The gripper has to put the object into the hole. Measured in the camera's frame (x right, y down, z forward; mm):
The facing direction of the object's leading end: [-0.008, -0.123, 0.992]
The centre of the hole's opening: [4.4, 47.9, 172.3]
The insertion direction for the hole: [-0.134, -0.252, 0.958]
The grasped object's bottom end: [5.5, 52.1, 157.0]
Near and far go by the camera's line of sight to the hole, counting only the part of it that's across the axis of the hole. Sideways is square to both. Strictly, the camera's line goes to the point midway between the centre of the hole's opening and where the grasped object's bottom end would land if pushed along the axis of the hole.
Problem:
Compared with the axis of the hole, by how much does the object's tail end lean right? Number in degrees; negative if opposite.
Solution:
-5

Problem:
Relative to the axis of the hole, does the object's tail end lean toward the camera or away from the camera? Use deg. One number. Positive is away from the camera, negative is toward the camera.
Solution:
-9

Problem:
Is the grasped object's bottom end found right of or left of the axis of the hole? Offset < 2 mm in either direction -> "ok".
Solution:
ok
